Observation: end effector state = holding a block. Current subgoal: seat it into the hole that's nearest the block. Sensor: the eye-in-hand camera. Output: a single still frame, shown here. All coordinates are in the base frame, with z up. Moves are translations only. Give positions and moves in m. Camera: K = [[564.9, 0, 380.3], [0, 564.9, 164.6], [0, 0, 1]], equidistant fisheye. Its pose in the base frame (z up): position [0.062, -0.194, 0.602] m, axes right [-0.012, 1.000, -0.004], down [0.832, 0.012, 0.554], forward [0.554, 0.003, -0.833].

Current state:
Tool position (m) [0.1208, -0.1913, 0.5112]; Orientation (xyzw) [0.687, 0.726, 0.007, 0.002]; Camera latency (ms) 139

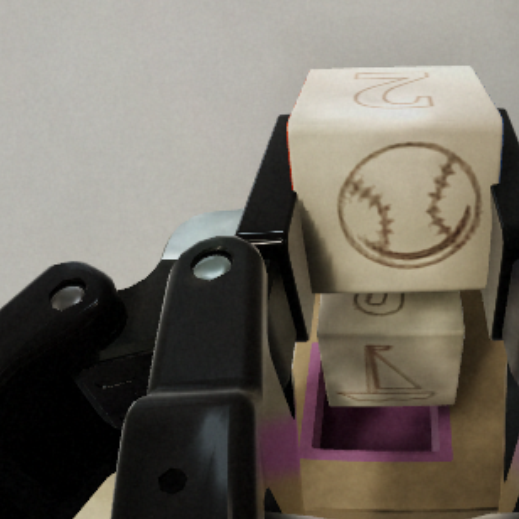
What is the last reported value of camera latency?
139 ms
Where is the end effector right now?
[0.1208, -0.1913, 0.5112]
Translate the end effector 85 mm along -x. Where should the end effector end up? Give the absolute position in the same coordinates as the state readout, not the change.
[0.0358, -0.1913, 0.5112]
